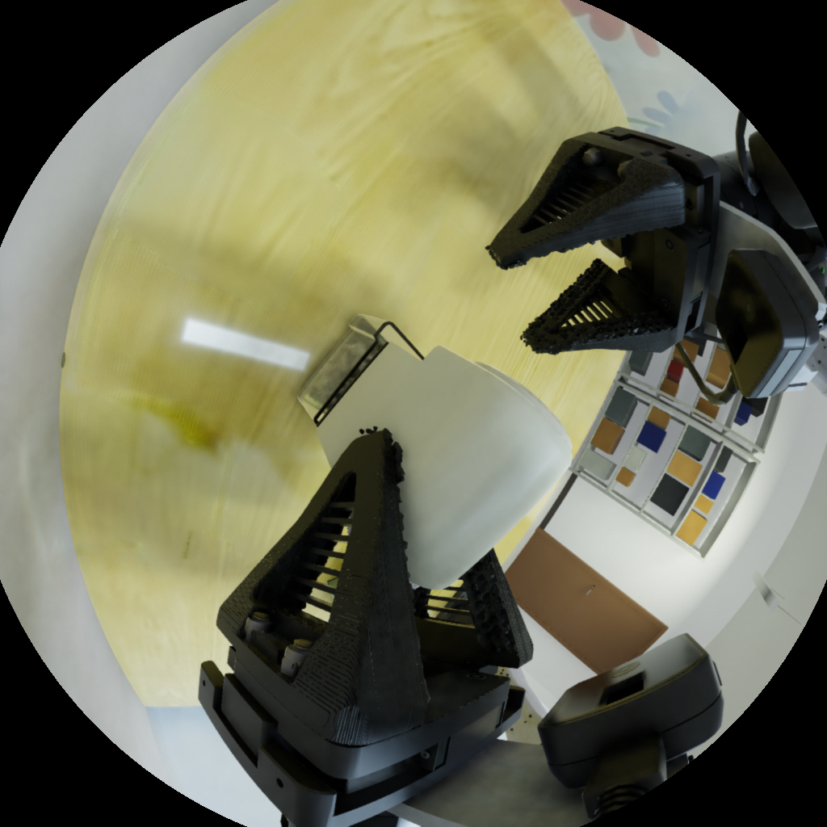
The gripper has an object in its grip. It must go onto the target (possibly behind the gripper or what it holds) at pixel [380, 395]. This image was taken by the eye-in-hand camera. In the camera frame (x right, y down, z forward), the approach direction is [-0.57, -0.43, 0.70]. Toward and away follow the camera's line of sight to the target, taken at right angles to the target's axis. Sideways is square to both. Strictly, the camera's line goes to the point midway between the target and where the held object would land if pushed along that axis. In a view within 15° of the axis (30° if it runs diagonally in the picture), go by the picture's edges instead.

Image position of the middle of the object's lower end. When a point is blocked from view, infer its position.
(387, 412)
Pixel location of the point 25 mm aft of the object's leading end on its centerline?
(412, 440)
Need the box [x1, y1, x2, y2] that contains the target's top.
[307, 317, 441, 458]
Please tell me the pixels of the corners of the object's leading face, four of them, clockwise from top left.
(388, 339), (450, 399), (388, 469), (314, 427)
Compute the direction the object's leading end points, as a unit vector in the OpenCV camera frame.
[-0.45, -0.45, 0.77]
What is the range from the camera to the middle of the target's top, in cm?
14.7 cm
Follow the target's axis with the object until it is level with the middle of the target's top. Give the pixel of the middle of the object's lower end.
(378, 404)
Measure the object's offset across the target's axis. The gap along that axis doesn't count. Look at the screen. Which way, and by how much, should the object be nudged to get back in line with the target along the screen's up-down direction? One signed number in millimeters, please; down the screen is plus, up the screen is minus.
-4 mm
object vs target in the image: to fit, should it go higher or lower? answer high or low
high
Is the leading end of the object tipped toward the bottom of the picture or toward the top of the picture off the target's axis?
up
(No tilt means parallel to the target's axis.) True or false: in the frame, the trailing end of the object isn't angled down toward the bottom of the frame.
False
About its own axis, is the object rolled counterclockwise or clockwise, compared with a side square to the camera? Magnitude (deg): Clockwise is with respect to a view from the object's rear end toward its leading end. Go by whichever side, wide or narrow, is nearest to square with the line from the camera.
counterclockwise, 10°
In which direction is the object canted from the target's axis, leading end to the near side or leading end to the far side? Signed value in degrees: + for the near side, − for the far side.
-6
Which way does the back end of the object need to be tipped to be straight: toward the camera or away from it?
The back end needs to be tipped away from the camera.
